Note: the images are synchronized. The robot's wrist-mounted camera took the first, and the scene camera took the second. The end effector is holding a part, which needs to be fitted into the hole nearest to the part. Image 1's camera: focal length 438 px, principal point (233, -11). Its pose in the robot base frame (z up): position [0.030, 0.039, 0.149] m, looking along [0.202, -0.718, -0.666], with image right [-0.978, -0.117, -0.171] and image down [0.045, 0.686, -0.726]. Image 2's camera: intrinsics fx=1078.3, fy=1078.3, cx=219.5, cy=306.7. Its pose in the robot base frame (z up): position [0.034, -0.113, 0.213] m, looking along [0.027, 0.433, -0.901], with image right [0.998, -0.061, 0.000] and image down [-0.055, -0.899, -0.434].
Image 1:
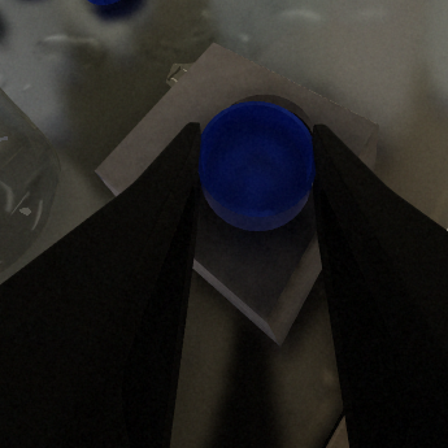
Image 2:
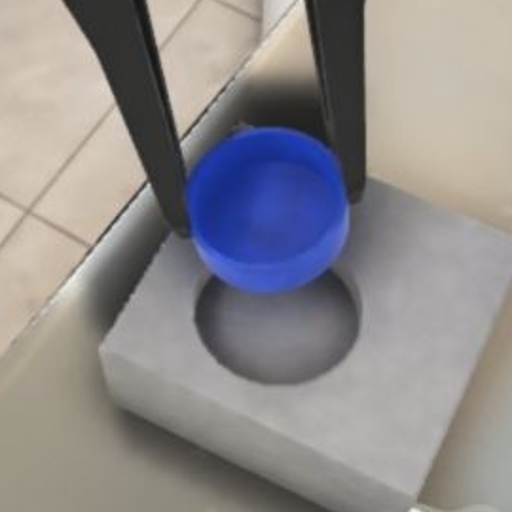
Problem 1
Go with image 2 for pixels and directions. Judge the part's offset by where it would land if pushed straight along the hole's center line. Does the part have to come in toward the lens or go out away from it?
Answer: in

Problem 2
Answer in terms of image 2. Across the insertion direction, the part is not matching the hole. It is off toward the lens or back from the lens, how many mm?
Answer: Back from the lens, 13 mm.

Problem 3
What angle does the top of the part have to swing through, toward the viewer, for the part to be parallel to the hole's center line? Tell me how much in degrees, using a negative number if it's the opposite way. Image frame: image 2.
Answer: -2
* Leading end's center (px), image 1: (255, 173)
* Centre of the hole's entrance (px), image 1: (261, 140)
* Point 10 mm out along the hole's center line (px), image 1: (256, 123)
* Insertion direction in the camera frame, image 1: [0.17, 0.73, 0.67]
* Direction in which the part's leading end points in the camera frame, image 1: [0.02, 0.73, 0.68]
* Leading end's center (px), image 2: (271, 226)
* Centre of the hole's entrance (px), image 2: (277, 306)
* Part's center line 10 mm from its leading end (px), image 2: (265, 199)
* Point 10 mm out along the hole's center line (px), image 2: (280, 282)
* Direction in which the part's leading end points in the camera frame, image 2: [0.15, 0.41, 0.90]
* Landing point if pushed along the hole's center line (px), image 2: (269, 245)
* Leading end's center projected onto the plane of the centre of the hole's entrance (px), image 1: (259, 185)
